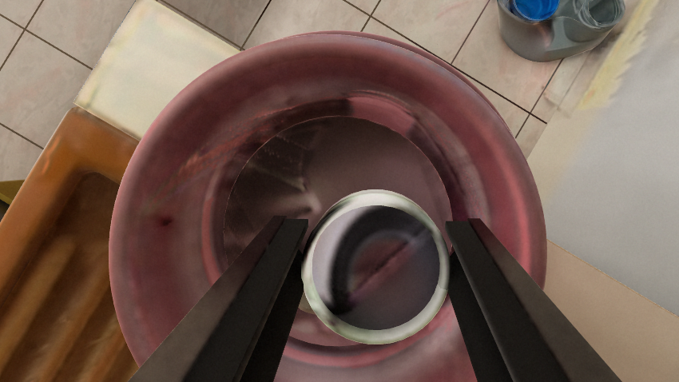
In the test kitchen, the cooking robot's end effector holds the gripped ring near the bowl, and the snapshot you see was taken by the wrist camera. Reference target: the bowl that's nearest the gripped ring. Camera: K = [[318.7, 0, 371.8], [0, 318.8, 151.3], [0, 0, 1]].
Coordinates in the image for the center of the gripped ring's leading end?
[375, 253]
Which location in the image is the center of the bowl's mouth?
[330, 248]
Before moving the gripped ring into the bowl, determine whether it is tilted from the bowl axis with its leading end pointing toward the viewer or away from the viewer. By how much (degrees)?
1° toward
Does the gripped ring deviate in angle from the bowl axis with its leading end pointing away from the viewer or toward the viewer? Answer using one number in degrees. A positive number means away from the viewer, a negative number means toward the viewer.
-1
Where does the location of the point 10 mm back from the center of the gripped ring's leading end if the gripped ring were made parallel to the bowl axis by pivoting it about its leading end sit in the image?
[376, 263]
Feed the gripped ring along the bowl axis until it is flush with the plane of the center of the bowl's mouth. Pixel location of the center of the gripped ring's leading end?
[375, 252]
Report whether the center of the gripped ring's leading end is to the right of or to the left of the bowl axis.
right
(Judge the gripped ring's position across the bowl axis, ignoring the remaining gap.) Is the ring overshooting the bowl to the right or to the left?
right
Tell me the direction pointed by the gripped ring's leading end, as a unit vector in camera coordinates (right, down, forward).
[0.00, -0.02, 1.00]
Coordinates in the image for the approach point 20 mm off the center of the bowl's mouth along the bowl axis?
[323, 268]
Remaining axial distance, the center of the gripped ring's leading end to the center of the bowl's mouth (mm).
1.7 mm
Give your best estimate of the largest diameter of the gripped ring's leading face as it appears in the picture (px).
130
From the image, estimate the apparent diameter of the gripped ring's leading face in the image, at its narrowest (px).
128
